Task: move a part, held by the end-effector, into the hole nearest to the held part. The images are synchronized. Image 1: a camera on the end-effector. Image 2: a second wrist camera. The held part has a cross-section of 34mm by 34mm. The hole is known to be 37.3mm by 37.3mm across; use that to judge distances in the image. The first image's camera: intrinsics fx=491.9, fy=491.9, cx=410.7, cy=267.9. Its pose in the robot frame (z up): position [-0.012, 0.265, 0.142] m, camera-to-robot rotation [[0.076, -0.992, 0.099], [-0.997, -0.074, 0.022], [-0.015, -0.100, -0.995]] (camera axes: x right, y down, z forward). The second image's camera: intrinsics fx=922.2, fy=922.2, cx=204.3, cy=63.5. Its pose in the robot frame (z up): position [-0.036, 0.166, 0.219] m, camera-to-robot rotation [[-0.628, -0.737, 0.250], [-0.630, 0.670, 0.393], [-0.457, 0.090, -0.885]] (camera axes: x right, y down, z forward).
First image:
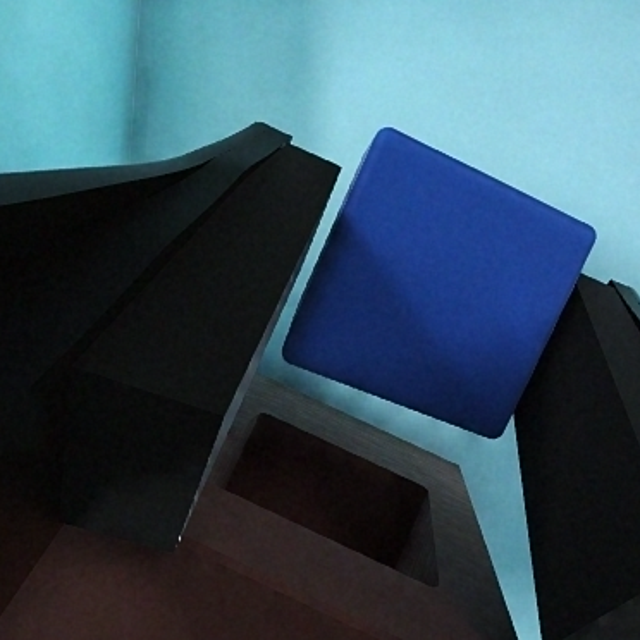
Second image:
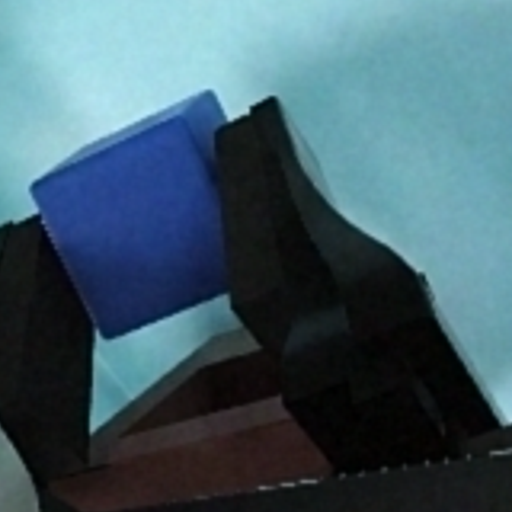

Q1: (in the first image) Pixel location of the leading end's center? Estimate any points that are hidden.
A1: (382, 365)

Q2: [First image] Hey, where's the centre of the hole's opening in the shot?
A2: (330, 480)

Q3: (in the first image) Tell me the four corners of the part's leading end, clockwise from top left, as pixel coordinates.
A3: (296, 306), (448, 367), (501, 447), (276, 363)

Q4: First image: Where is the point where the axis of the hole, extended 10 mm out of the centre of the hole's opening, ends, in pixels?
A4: (356, 424)

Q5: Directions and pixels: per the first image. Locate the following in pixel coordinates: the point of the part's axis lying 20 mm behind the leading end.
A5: (431, 258)

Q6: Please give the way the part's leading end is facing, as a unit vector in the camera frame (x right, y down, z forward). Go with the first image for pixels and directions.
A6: [-0.41, 0.91, 0.07]

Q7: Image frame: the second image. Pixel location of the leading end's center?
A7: (197, 281)

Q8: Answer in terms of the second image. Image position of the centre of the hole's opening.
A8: (235, 379)

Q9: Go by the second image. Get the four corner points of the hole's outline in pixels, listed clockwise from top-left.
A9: (115, 438), (201, 366), (345, 324), (281, 395)

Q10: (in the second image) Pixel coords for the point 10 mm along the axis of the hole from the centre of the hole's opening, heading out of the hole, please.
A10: (217, 332)

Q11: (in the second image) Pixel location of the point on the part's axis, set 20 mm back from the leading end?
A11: (154, 194)

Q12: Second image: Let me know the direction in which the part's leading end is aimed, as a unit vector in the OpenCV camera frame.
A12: [0.43, 0.90, 0.04]

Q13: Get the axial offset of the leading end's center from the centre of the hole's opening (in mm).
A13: 20.7

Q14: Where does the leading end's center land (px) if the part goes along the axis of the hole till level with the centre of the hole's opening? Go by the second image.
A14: (236, 379)

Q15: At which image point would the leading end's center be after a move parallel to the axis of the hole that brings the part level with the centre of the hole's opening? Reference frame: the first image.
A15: (331, 480)

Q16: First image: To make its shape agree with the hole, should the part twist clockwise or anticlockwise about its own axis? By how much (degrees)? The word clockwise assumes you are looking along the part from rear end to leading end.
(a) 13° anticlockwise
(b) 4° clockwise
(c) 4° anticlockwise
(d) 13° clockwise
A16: d

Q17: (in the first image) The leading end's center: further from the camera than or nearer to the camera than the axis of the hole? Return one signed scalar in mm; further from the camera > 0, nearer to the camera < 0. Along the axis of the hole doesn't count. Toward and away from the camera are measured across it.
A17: 0.0

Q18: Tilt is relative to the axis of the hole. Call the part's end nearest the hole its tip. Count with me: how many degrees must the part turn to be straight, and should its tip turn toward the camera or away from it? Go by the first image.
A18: 9 degrees, toward the camera.

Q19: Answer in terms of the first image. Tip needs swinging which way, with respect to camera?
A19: Toward the camera.
